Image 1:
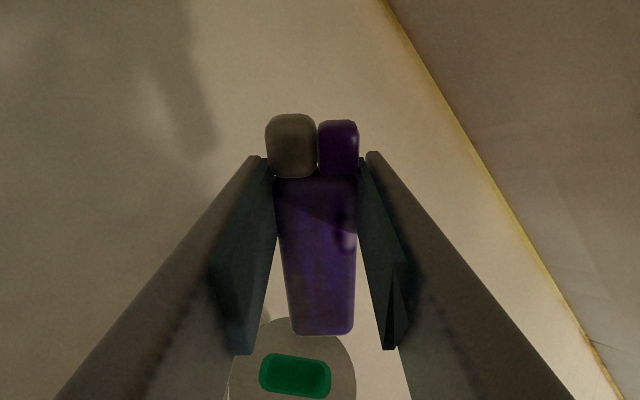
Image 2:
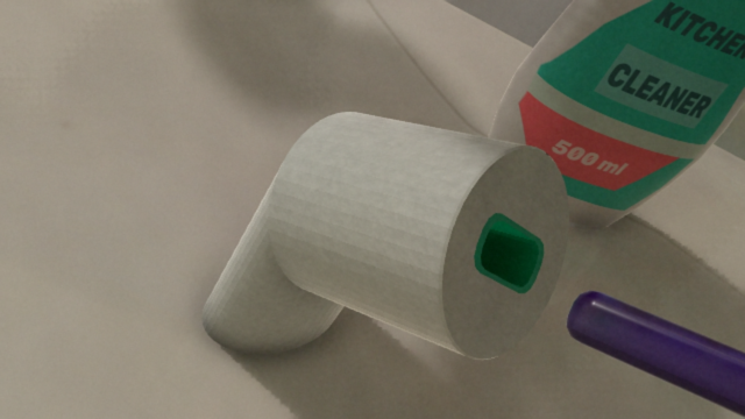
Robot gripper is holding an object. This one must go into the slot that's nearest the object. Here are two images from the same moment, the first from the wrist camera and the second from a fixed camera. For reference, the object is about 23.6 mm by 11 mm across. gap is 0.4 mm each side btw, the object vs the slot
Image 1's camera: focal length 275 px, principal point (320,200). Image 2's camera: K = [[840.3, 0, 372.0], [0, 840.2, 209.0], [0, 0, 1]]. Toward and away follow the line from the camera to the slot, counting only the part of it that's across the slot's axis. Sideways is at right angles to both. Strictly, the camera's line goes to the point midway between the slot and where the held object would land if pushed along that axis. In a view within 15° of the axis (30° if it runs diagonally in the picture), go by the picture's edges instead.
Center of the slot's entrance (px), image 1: (295,375)
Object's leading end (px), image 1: (322,327)
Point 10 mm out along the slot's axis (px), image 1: (300,363)
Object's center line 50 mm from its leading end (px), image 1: (317,219)
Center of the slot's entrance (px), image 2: (511,255)
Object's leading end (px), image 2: (576,311)
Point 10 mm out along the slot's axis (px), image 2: (547,265)
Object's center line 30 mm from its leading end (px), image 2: (720,374)
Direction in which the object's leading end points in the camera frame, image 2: [-0.82, -0.35, 0.45]
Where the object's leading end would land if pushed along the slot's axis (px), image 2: (487,282)
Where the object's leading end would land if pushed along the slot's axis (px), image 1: (310,356)
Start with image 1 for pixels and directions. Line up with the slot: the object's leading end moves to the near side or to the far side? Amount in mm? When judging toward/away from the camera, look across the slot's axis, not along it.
Near side, 9.4 mm
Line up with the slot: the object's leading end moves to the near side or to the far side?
Near side
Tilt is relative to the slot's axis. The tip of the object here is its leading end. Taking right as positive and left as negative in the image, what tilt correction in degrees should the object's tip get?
-16°
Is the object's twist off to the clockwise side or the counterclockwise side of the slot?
counterclockwise
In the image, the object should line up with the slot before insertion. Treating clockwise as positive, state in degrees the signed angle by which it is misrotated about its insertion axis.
-3°
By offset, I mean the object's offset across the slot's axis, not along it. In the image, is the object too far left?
No
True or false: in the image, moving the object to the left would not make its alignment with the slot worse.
True
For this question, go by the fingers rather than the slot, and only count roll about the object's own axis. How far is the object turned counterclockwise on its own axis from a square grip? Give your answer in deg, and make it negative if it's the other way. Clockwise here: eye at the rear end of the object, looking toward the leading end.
0
